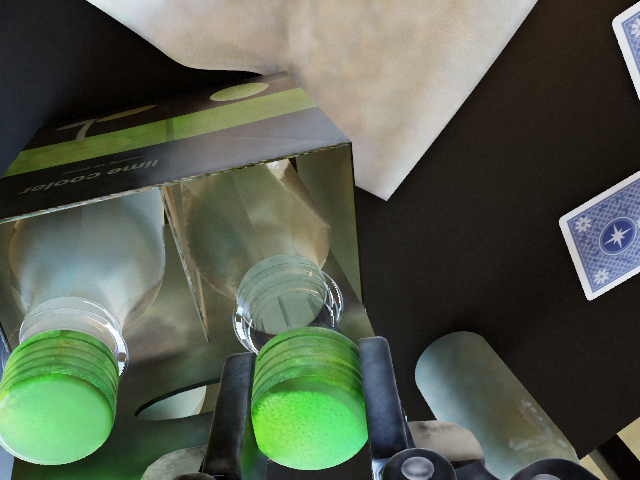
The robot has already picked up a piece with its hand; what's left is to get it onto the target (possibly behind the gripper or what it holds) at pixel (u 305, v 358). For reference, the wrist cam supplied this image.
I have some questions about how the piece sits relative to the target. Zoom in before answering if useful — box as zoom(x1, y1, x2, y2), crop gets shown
zoom(240, 290, 420, 470)
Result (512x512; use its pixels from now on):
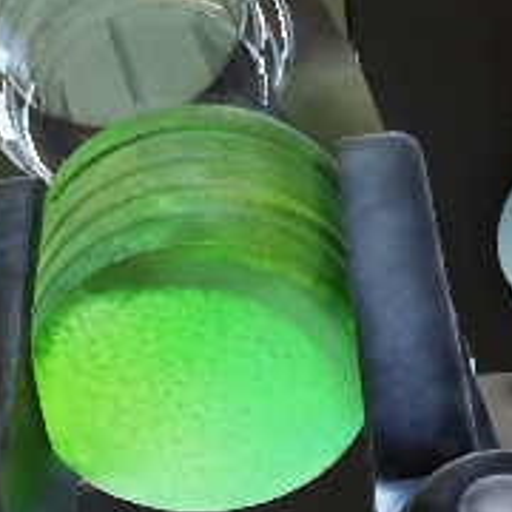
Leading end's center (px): (199, 235)
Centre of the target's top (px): (185, 196)
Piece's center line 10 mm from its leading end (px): (199, 319)
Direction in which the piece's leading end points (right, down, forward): [-0.02, -0.44, 0.90]
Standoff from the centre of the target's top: 5.1 mm
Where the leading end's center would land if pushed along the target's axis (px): (186, 198)
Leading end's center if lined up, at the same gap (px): (198, 232)
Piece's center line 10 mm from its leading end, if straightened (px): (227, 314)

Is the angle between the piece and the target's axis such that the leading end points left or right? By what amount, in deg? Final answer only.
12° right

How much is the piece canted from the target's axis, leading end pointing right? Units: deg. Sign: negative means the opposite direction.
12
